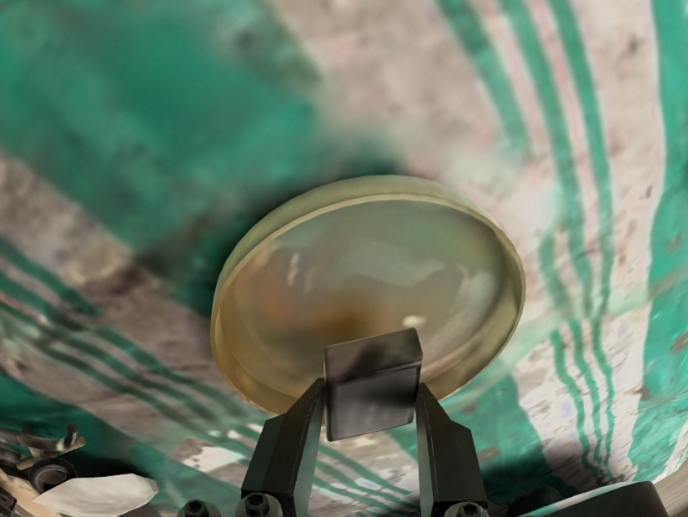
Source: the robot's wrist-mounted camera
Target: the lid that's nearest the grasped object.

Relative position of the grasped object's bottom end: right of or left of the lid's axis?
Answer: Left
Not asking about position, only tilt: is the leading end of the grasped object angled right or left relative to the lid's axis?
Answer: Right
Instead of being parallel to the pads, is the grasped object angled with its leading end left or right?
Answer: Left
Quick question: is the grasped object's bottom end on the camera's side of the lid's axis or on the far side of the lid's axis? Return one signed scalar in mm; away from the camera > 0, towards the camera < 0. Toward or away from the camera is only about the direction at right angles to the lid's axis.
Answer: 12
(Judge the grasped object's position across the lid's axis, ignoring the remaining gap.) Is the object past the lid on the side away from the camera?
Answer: Yes
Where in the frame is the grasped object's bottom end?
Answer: [364, 371]
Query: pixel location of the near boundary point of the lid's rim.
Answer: [345, 205]
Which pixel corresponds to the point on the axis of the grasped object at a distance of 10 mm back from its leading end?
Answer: [368, 394]
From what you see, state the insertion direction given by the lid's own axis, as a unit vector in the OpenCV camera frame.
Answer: [-0.19, -0.69, 0.70]
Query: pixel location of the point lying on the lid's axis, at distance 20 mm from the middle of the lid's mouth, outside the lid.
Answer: [389, 387]
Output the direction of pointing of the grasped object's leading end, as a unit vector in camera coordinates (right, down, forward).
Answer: [-0.13, -0.70, 0.70]
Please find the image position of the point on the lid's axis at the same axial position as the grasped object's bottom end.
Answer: [378, 346]
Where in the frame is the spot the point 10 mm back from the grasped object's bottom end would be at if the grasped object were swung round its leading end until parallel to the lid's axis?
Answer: [369, 394]
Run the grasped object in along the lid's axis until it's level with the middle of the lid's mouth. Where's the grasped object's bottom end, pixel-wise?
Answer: [362, 365]
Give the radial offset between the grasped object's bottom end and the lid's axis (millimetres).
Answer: 14
